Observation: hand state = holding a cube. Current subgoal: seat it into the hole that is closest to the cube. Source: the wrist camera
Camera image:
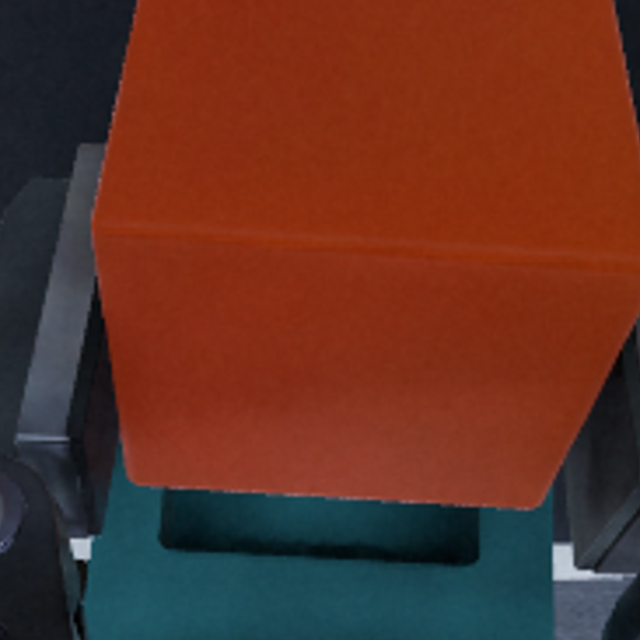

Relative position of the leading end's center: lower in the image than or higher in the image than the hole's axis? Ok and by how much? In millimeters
higher, 3 mm

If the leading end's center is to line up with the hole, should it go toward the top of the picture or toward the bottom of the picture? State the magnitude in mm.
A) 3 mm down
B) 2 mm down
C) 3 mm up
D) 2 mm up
A

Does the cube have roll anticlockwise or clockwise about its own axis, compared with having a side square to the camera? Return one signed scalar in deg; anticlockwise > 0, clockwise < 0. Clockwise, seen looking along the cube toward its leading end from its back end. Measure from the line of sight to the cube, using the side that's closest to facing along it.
6

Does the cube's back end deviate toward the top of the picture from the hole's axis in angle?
yes

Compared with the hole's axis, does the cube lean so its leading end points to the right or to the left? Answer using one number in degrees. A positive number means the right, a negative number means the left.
-2

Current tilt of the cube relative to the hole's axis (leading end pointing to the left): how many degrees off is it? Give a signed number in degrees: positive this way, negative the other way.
2
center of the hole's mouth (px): (327, 395)
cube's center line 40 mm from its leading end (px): (372, 115)
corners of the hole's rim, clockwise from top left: (187, 237), (482, 255), (479, 567), (157, 549)
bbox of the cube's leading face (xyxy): [125, 170, 542, 516]
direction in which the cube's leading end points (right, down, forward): [-0.07, 0.63, 0.77]

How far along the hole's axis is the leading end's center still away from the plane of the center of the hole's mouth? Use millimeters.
Hard to tell from nearly end-on: probably 25 to 45 mm. A look from the side would settle it.
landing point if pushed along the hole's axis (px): (329, 376)
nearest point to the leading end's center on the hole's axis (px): (337, 349)
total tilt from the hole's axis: 21 deg
